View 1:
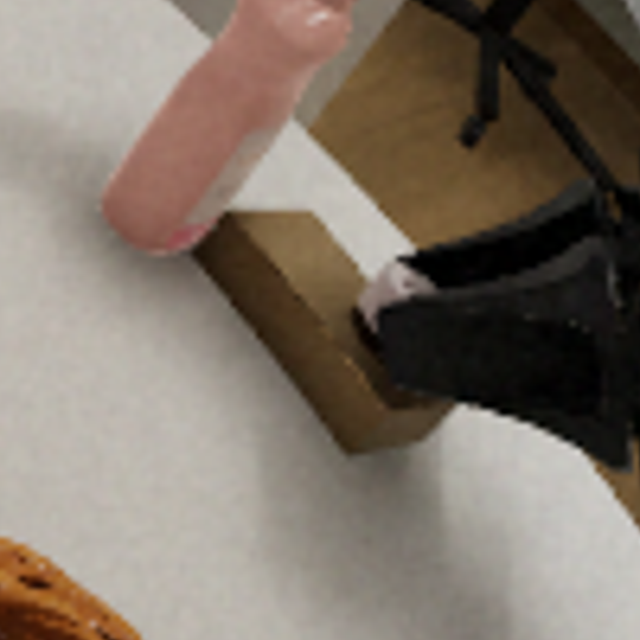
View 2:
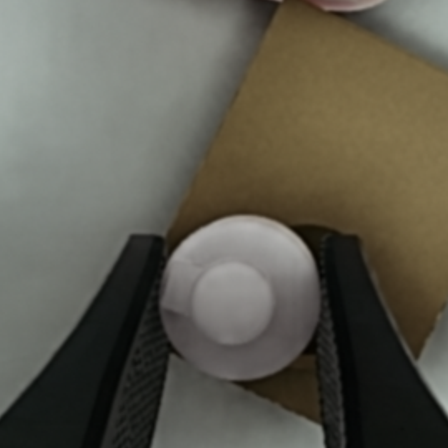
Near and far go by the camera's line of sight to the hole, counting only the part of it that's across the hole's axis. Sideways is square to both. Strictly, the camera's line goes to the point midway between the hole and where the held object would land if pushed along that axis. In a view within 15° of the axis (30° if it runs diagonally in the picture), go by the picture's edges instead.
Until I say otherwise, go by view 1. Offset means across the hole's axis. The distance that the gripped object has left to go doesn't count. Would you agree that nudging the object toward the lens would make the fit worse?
Yes
